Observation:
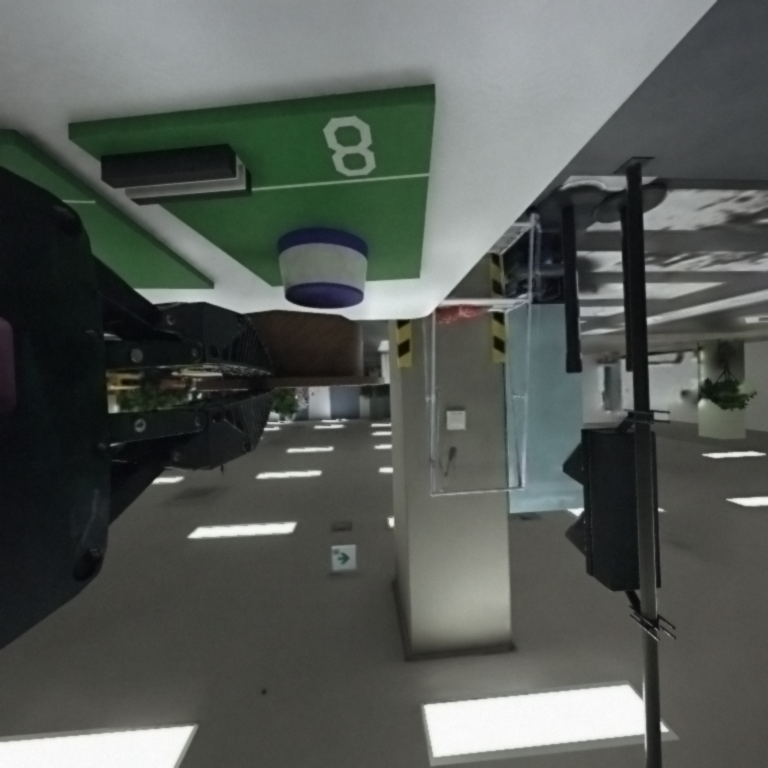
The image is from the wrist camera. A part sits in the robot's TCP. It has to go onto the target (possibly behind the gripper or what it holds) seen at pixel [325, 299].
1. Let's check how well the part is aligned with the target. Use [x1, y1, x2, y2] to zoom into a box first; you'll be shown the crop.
[160, 220, 410, 470]
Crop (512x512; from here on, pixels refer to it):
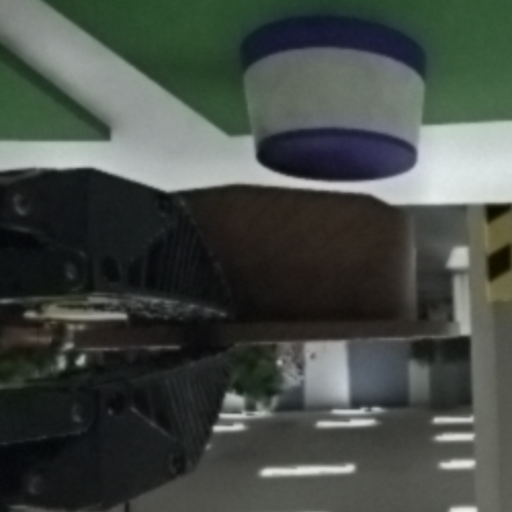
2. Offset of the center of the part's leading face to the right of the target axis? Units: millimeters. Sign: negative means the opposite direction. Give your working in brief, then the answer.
Leading end at [272, 217], target at [338, 162]
Gap along the axis ≈ 17.3 mm
Pushed straight on, it lands at [270, 174]
Its miss has a component of 67.5 px to the left
Scale that way ≈ 2.66 px/mm
Offset = 67.5 / 2.66 = 25.4 mm
=> -25.4
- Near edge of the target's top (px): [342, 137]
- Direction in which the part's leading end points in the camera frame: [-0.04, -1.00, 0.00]
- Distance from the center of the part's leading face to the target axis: 32.7 mm
